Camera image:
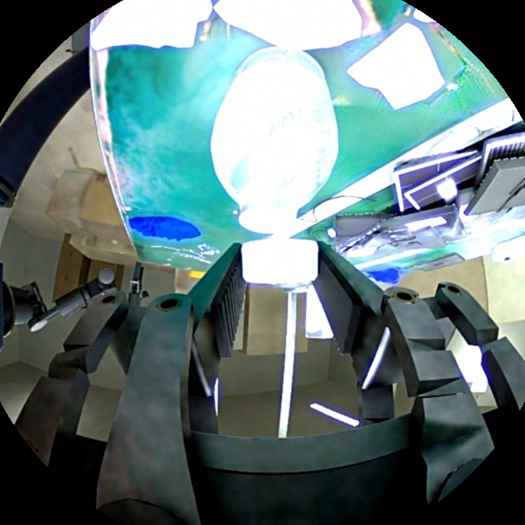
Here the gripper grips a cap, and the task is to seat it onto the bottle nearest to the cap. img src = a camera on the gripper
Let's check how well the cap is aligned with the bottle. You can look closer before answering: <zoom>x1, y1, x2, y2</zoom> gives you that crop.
<zoom>220, 130, 360, 270</zoom>
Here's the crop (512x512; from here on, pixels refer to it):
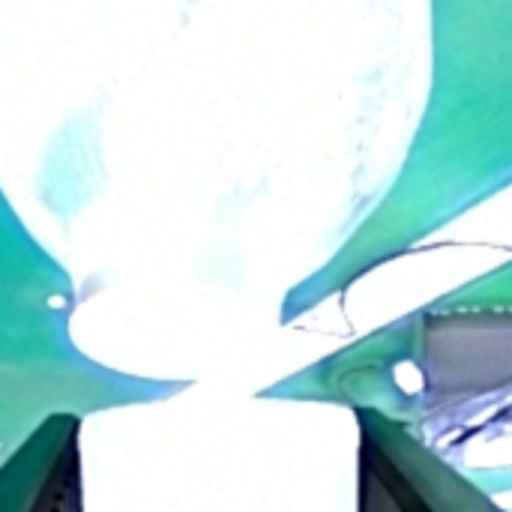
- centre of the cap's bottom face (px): x=218, y=418
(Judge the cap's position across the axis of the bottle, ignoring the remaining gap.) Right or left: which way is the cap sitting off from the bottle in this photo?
right
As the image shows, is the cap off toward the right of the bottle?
Yes
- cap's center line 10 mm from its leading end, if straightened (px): x=215, y=493
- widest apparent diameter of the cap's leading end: 275 px
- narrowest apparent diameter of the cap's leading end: 33 px
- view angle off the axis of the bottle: 63 degrees
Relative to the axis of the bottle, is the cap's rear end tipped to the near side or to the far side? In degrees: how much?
far side, 14 degrees
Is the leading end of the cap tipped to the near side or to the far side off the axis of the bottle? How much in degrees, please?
near side, 14 degrees
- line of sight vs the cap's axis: 83 degrees
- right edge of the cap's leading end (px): x=352, y=416
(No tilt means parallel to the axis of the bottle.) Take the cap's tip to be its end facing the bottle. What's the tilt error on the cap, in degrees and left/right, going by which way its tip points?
4° left
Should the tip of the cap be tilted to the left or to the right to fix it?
The tip should be tilted to the right.
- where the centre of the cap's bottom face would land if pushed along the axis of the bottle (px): x=220, y=318
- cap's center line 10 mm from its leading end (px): x=219, y=495
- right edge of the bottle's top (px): x=279, y=341
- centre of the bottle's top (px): x=175, y=336
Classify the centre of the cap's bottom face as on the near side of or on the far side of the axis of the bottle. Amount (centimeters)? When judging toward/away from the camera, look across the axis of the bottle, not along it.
near side, 0.60 cm
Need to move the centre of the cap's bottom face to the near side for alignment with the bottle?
no
